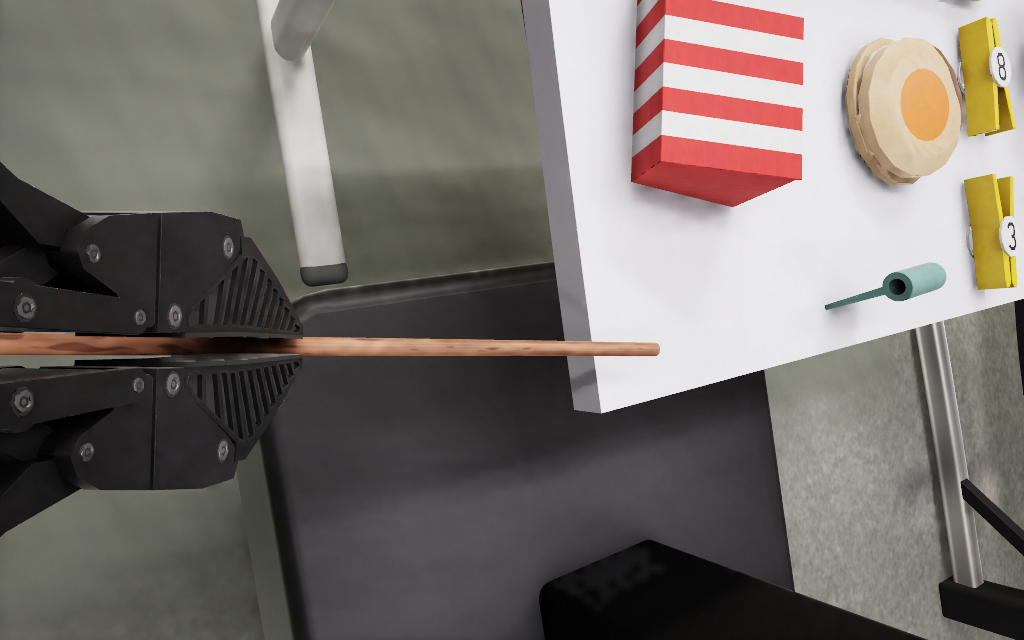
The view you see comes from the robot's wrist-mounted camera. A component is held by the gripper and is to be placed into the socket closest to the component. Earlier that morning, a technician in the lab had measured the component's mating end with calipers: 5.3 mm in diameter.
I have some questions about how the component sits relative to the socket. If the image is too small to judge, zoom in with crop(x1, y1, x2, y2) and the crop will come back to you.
crop(500, 60, 980, 540)
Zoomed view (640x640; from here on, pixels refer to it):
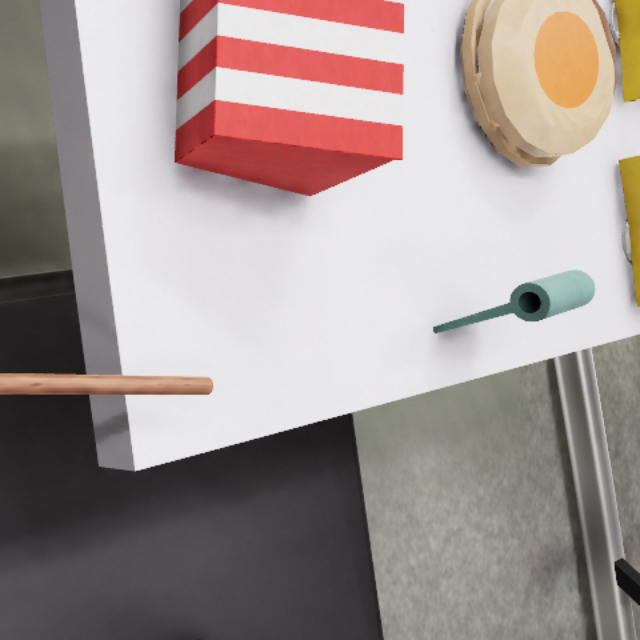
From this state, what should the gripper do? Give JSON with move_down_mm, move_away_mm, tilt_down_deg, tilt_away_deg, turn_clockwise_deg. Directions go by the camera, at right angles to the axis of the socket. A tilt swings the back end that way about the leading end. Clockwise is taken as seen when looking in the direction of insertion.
{"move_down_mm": 4.1, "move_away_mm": -4.3, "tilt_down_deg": 15, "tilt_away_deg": -12, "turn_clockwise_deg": 0}
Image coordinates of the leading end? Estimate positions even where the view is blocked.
(210, 385)
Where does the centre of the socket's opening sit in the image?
(529, 302)
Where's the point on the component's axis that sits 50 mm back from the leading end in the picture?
(40, 384)
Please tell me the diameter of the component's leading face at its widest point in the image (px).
18 px
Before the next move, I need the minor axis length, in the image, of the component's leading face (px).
9 px
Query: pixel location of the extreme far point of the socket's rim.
(519, 305)
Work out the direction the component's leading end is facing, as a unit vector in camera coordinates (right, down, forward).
[0.96, 0.02, 0.27]
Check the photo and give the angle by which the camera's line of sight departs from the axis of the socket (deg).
29°
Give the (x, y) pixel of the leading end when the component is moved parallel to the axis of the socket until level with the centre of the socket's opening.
(514, 295)
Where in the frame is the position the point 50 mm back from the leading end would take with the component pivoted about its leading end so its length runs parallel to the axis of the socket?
(65, 428)
